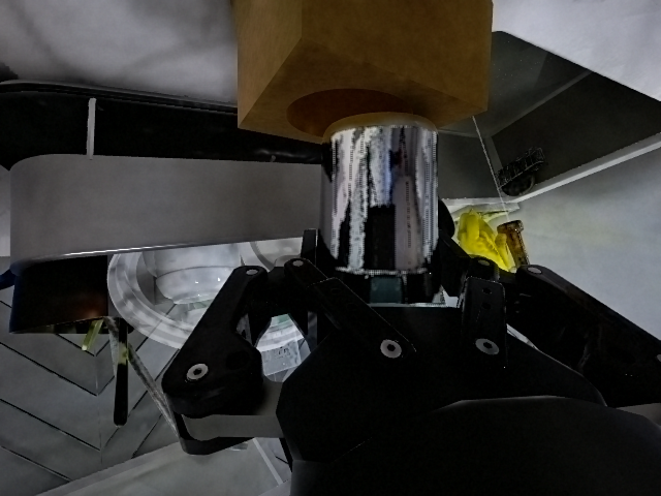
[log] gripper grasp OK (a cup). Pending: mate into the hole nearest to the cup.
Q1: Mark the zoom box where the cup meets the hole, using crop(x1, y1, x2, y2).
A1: crop(190, 50, 510, 370)
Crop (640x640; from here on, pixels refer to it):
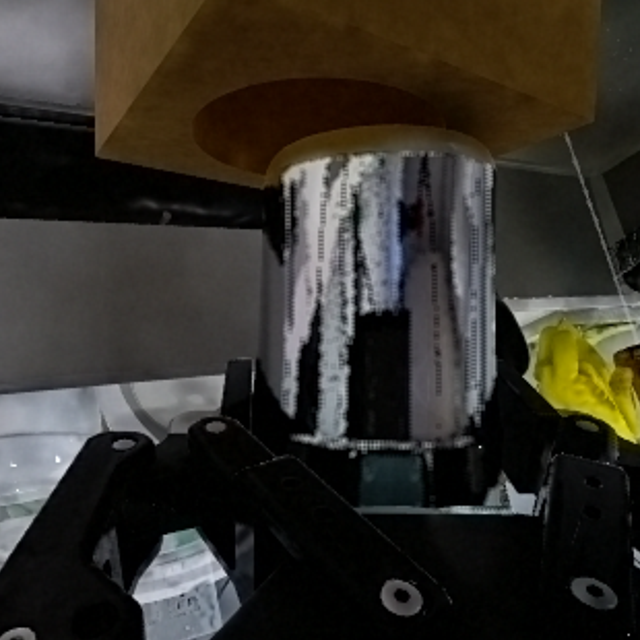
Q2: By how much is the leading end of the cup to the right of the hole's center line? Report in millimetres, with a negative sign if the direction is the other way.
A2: 15.6
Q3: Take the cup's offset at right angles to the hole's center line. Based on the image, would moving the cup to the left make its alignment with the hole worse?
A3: No
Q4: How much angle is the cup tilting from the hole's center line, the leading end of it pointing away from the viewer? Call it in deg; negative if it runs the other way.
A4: -4
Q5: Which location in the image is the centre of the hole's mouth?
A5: [316, 139]
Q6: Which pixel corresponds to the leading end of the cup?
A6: [376, 156]
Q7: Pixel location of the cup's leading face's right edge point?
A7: [484, 153]
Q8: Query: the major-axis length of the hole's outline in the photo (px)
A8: 254
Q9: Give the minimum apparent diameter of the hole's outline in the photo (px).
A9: 102
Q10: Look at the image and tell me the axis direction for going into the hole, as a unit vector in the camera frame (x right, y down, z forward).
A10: [0.02, -1.00, -0.06]
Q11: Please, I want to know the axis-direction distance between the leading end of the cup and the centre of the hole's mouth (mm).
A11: 4.8
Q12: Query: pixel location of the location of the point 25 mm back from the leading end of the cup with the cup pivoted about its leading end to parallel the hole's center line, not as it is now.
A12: [373, 255]
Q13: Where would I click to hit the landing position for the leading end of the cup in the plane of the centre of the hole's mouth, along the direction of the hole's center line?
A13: [377, 137]
